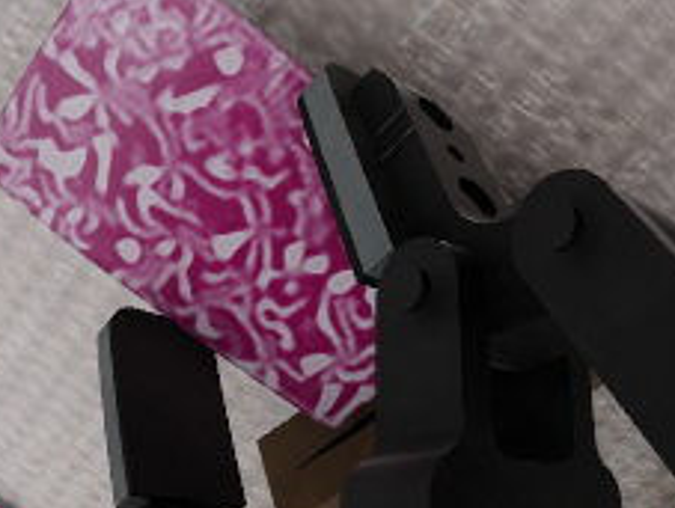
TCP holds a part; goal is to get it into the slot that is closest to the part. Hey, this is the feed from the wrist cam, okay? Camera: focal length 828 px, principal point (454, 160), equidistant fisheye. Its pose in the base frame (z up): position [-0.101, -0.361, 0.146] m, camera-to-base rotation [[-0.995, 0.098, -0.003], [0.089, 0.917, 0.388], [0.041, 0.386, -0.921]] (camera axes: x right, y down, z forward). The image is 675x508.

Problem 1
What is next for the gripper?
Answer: Swing the part's rear end 10 degrees down in the image and 27 degrees toward the camera, pivoting on its leading end. Move the part 6 mm down in the image and 6 mm away from the camera. Then push it straight in.
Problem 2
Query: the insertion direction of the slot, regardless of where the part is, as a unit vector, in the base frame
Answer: [-0.49, 0.73, -0.48]
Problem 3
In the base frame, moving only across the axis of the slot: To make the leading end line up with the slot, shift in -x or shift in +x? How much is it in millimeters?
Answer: +x, 7 mm
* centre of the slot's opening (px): (421, 383)
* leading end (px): (428, 351)
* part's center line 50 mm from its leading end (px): (207, 187)
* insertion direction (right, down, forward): [0.53, 0.44, 0.73]
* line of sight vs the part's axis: 66 degrees
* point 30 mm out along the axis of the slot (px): (322, 341)
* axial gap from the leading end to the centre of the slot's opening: 10 mm
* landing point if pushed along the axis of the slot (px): (457, 364)
